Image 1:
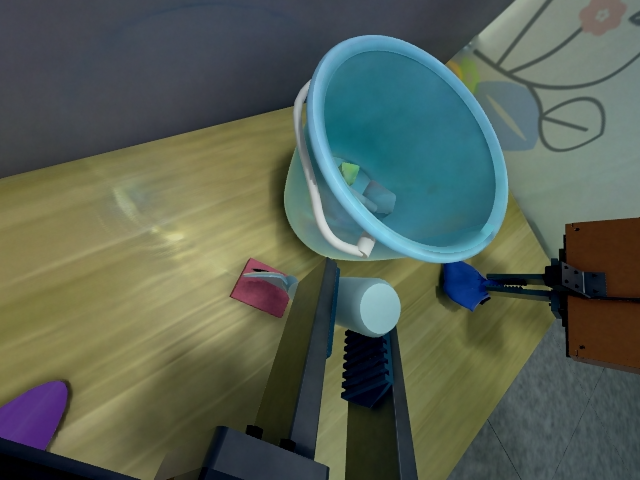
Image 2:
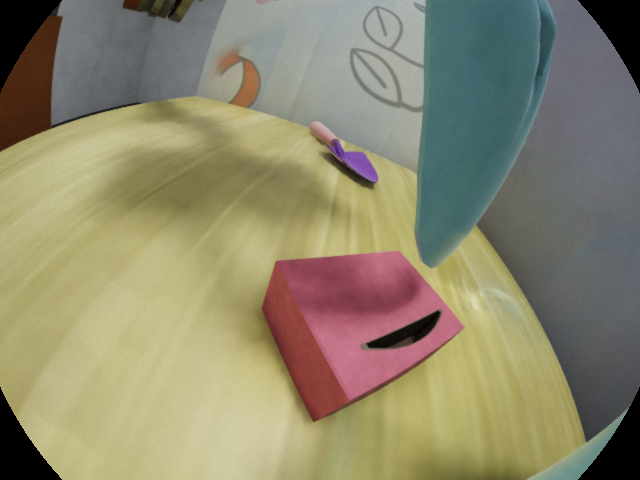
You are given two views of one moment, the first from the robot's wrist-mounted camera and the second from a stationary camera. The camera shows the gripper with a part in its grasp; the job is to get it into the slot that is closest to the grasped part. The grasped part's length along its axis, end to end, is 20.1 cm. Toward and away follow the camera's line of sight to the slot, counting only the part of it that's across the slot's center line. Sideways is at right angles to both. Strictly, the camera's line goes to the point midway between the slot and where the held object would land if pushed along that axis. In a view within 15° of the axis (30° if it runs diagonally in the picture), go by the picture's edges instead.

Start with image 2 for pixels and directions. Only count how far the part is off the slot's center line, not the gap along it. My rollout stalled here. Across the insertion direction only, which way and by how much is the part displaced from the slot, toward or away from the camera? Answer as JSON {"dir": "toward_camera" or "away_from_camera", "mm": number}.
{"dir": "away_from_camera", "mm": 3.8}
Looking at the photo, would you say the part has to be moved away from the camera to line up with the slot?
No
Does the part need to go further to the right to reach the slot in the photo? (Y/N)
Y
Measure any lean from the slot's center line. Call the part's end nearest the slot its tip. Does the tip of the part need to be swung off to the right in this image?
No.
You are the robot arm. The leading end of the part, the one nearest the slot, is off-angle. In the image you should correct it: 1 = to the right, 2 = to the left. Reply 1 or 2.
2
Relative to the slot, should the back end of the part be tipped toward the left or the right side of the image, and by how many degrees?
Toward the right side, 4.3 degrees
